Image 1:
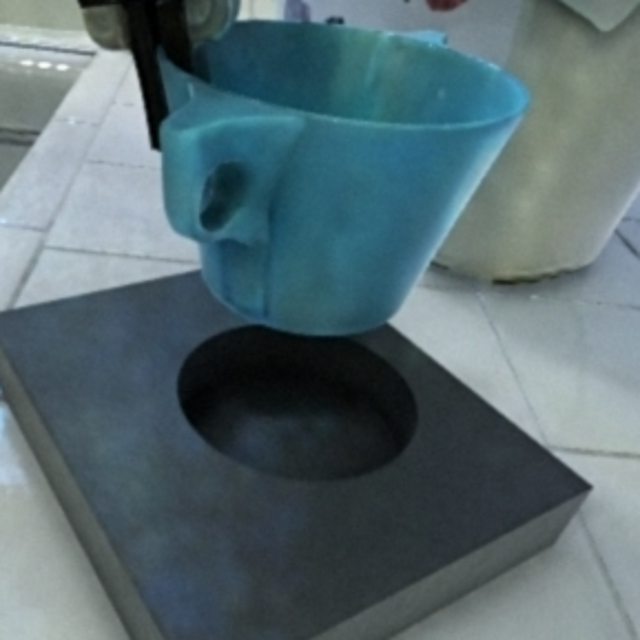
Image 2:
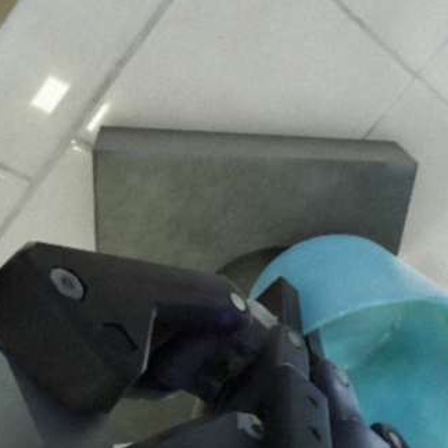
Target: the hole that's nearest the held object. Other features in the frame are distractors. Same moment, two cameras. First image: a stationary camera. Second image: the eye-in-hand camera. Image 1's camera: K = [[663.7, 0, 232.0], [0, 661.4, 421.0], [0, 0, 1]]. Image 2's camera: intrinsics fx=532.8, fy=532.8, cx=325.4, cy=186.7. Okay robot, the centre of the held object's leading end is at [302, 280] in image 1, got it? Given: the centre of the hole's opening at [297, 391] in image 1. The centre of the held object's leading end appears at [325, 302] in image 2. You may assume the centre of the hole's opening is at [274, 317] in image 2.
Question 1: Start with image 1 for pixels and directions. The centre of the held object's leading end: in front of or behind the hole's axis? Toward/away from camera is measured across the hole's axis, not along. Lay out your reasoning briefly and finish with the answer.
Image 1: leading end at [302, 280], hole at [297, 391]
Image 2: leading end at [325, 302], hole at [274, 317]
Let g be the gap along the axis, d the offset away from image 1's camera, and s the offset to the right in image 1
s ≈ -5.6 mm
In image 1 it looks 36.5 mm out along the axis: 0.78 g + 0.62 d + 0.01 s = 36.5
In image 2 it looks 0.0 mm out along the axis: 0.64 g - 0.39 d + 0.66 s = 0.0
Solving: g = 23.6 mm, d = 29.3 mm
Answer: behind
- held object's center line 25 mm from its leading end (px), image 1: [316, 209]
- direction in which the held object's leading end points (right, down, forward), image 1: [-0.10, 0.74, 0.67]
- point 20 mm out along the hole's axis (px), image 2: [282, 346]
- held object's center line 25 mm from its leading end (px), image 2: [342, 341]
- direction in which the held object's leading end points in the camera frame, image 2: [-0.26, -0.42, 0.87]
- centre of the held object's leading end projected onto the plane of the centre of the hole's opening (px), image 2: [313, 271]
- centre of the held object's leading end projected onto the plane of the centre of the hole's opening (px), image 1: [291, 338]
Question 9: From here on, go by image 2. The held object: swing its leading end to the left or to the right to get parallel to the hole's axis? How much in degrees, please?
0°
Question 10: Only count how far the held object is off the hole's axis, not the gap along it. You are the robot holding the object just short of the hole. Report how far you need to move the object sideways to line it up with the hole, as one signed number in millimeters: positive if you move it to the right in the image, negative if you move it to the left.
-23.8 mm
